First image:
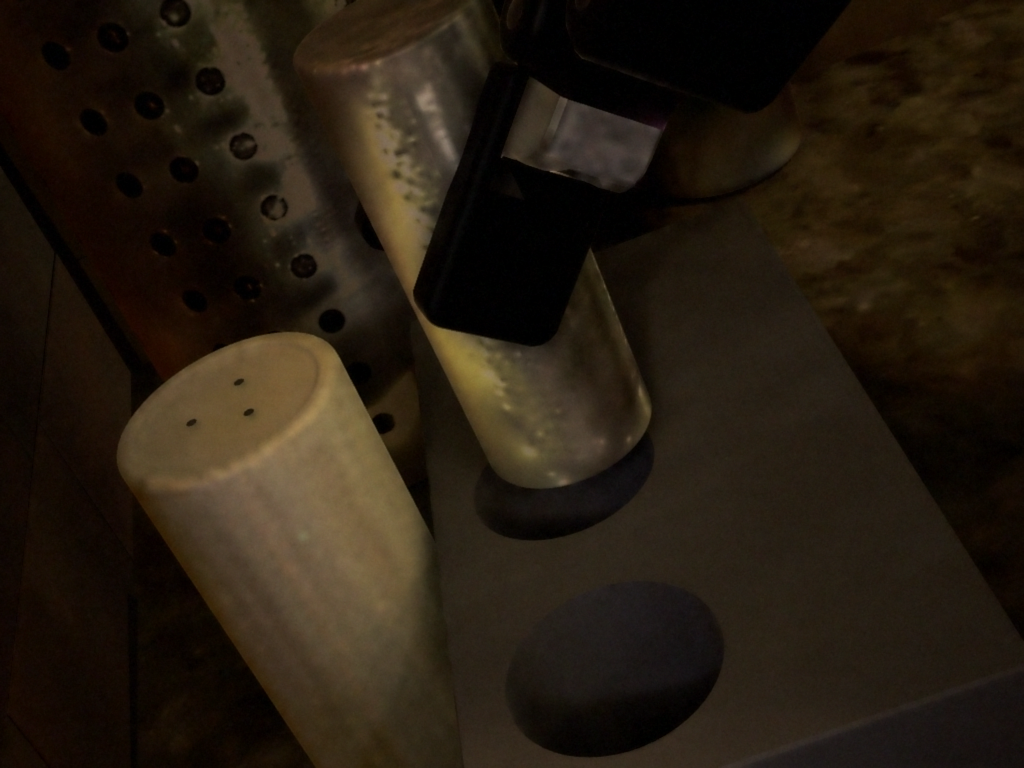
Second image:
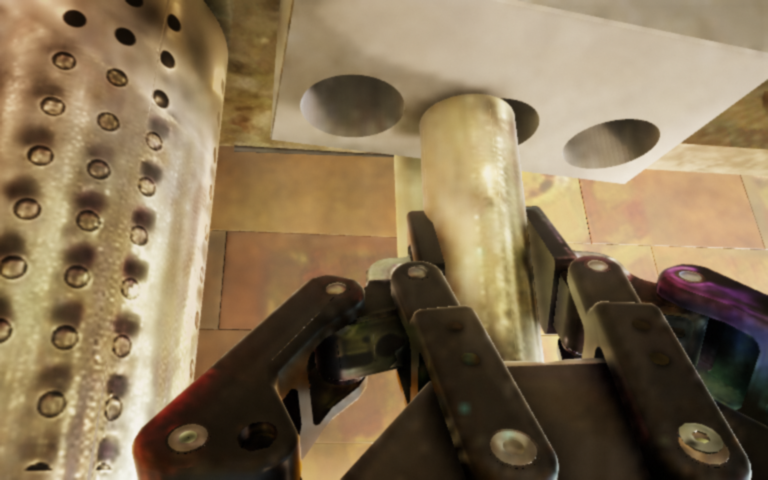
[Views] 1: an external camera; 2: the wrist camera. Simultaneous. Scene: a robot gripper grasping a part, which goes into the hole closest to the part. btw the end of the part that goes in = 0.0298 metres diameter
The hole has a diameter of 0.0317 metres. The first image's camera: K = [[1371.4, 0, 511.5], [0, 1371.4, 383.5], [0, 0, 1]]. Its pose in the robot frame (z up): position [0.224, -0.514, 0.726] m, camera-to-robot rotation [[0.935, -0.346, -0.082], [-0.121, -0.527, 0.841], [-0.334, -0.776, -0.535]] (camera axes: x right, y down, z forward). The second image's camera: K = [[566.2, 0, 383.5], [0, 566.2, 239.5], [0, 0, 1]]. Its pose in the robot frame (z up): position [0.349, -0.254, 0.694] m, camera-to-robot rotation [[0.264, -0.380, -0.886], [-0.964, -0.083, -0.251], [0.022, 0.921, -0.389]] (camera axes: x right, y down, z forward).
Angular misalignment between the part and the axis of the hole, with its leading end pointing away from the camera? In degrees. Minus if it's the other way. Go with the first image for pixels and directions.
0.2

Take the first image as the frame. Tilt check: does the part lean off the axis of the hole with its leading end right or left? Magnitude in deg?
right, 1.3 degrees

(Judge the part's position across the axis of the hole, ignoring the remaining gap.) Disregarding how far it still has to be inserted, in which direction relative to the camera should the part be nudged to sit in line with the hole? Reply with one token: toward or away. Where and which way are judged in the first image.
toward

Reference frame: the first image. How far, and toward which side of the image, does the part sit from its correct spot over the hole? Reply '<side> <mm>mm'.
right 4mm

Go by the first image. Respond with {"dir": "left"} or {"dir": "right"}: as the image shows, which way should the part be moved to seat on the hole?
{"dir": "left"}
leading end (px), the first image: x=570, y=431
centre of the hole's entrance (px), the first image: x=562, y=473
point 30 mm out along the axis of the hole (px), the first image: x=502, y=330
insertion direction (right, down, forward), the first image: [0.33, 0.78, 0.53]
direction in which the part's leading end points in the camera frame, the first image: [0.36, 0.77, 0.54]
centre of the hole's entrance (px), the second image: x=489, y=128
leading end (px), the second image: x=466, y=120
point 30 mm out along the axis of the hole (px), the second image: x=498, y=211
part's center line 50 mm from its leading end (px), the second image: x=479, y=271
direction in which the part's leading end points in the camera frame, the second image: [-0.02, -0.93, 0.37]
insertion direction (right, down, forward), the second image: [-0.02, -0.92, 0.39]
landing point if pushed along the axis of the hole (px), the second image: x=466, y=118
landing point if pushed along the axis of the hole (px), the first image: x=571, y=434

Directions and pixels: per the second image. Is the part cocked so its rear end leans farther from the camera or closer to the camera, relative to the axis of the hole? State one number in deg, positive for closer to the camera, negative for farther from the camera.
-1.3

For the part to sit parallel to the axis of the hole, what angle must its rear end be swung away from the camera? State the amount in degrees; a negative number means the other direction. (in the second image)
-1.3
